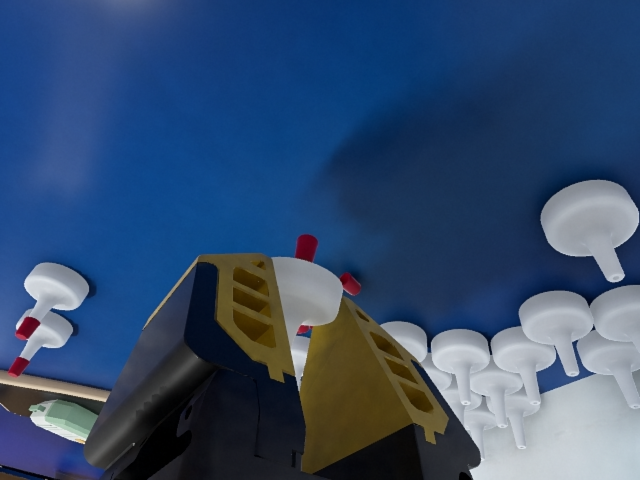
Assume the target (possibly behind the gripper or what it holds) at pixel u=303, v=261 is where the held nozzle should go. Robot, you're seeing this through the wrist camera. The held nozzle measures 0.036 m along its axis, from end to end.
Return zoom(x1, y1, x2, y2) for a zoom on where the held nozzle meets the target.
zoom(250, 220, 380, 350)
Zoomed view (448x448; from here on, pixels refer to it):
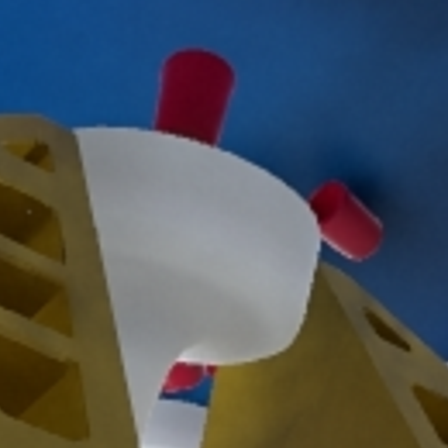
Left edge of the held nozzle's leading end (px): (23, 166)
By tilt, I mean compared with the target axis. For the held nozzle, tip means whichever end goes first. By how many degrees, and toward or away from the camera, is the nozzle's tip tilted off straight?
15 degrees, toward the camera.
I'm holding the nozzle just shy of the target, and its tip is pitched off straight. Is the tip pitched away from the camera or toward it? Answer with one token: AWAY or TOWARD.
TOWARD
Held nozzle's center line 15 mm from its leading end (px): (133, 338)
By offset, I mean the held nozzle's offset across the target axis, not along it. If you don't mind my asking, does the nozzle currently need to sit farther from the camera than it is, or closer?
closer
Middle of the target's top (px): (184, 144)
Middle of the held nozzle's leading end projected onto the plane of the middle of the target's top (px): (181, 156)
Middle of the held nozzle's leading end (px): (171, 205)
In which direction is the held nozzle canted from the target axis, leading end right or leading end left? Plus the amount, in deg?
Right, 4 degrees
